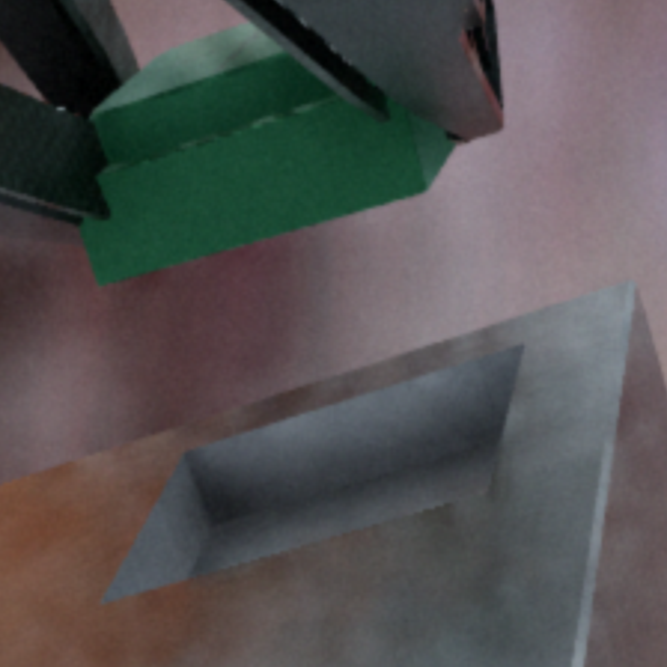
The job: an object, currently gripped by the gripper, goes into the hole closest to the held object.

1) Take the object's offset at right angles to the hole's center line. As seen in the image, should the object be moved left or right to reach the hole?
Left

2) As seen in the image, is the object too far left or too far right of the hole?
Too far right

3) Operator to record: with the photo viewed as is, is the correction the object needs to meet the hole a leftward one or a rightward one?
Leftward

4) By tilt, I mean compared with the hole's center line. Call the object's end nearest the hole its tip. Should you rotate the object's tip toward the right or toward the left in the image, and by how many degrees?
Toward the right, 3°

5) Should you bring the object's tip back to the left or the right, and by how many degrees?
The right, 3°

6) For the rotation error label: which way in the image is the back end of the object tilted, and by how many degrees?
Right, 3°

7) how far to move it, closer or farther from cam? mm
closer, 16 mm

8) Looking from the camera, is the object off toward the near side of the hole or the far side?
Far side
